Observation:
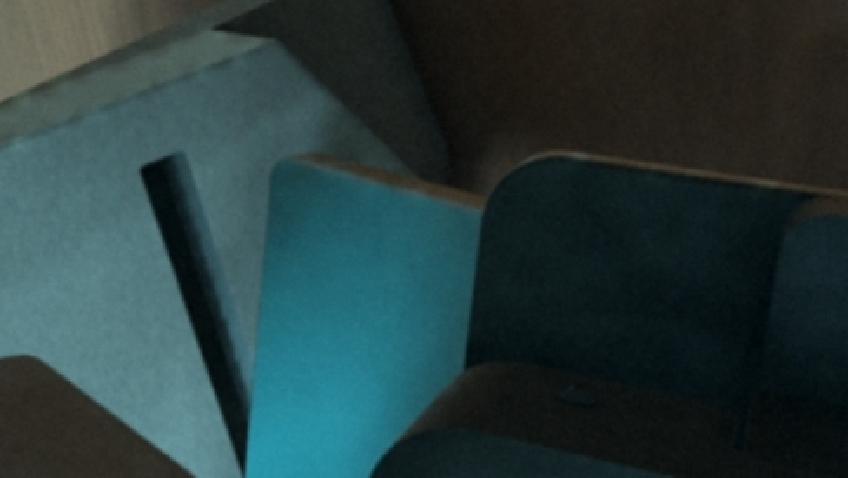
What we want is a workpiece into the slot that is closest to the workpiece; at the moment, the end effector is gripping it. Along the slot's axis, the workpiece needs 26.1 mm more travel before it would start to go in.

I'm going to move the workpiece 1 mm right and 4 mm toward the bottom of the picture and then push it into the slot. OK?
No. Tilt the workpiece's back end 18° left and 4° toward the top of the picture, pivoting on its leading end. Roll it 21° counterclockwise, as seen from its back end. Then make that move, and slide it straight in.
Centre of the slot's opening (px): (220, 336)
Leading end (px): (269, 355)
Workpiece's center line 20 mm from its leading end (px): (346, 390)
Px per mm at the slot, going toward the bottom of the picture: 4.7
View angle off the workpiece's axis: 47°
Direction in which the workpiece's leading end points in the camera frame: [-0.69, -0.19, 0.69]
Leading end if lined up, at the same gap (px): (273, 374)
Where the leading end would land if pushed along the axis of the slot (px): (216, 318)
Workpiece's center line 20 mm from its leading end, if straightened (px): (318, 389)
